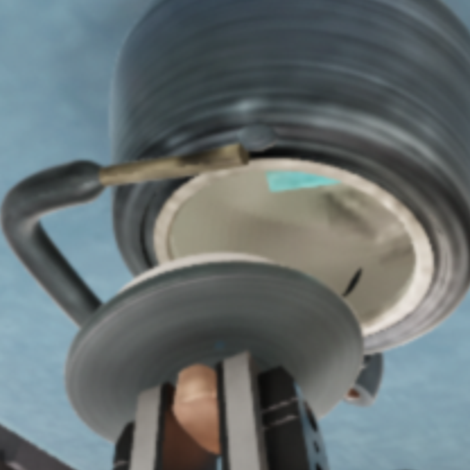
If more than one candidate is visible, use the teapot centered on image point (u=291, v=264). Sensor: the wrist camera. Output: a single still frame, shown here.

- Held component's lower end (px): [209, 334]
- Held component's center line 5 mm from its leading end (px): [212, 352]
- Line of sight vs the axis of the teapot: 51 degrees
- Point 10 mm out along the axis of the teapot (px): [285, 302]
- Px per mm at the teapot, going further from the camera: 3.0
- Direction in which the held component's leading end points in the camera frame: [-0.14, -0.77, 0.62]
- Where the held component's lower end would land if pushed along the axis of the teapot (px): [220, 283]
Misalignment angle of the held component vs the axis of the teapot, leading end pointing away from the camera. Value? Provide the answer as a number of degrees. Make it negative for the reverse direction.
9
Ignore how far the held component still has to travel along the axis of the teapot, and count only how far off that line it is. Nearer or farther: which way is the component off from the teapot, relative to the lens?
Farther
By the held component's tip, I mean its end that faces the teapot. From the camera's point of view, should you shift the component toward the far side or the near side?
The near side
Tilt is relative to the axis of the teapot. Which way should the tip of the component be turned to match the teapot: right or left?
Right
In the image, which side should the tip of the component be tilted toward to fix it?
Right
